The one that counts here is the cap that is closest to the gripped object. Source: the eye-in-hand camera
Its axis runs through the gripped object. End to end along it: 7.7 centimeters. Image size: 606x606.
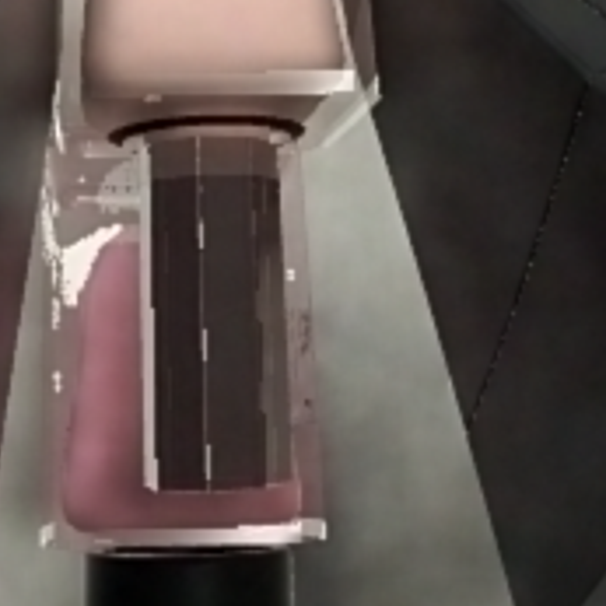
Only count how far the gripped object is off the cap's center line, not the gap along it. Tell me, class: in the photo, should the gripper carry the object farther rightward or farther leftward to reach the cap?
It should carry it farther leftward.
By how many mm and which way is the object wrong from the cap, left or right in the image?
2.7 mm right
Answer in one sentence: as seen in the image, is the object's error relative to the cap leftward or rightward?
Its error is rightward.
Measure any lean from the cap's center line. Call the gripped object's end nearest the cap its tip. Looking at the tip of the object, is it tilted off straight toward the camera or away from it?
Away
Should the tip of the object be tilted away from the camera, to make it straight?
No
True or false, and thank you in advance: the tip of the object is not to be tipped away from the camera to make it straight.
True
